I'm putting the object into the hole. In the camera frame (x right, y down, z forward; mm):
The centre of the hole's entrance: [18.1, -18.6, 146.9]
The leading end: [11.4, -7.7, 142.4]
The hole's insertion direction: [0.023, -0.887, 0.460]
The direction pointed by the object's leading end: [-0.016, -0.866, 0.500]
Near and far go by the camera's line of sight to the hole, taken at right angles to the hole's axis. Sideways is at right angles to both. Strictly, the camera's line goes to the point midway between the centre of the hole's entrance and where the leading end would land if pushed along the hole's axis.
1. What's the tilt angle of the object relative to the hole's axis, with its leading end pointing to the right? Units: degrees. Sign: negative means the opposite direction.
-2
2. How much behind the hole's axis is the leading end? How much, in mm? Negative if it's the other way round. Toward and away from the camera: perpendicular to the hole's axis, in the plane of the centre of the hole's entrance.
0.3
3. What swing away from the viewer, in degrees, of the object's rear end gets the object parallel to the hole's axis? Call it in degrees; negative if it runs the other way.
2
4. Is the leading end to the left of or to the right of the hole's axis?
Left
